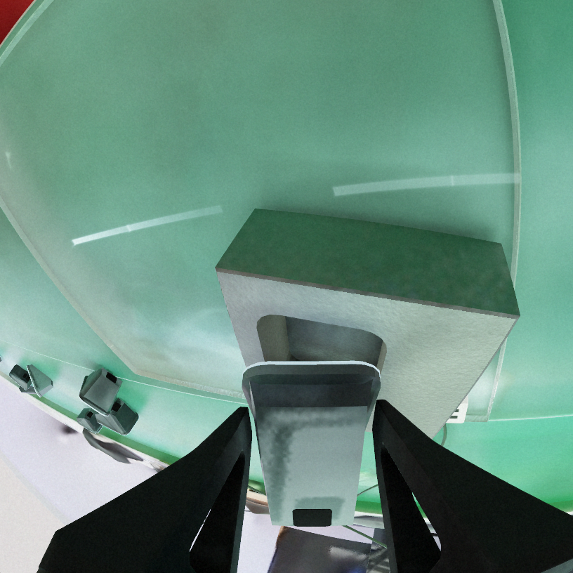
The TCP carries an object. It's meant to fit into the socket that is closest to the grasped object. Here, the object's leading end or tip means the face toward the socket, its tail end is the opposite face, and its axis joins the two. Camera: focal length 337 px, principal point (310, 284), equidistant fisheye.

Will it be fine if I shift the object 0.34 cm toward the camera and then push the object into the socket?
Not yet. Tilt the object's tail end 14° left, pivoting on its leading end. Then make that move, and push it straight in.

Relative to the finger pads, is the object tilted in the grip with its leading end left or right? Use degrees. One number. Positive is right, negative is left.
0

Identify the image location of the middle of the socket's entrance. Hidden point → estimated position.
(320, 378)

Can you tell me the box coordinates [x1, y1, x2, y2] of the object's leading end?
[237, 357, 384, 436]

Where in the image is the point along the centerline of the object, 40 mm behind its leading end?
(312, 510)

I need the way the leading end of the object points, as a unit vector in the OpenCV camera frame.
[0.00, -0.71, 0.71]

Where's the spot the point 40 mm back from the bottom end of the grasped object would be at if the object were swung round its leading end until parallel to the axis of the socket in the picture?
(282, 506)

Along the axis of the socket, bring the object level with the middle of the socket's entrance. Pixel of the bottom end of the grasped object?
(318, 382)
